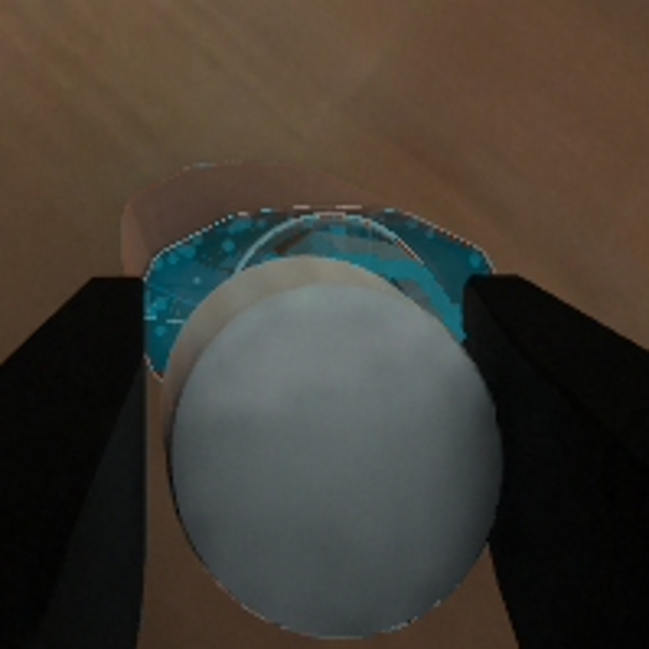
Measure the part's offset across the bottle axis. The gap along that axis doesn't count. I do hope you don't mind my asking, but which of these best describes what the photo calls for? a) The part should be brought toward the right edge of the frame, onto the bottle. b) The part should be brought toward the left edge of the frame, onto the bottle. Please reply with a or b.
a
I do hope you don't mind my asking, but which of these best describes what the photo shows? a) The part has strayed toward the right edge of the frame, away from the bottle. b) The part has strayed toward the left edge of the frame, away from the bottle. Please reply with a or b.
b
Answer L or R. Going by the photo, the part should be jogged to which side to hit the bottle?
R
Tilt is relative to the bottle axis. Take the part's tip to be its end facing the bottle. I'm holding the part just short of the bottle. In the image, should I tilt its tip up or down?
Up
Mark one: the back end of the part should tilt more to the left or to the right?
right
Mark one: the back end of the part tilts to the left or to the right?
left
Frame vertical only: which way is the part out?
Toward the bottom
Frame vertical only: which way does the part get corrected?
Toward the top
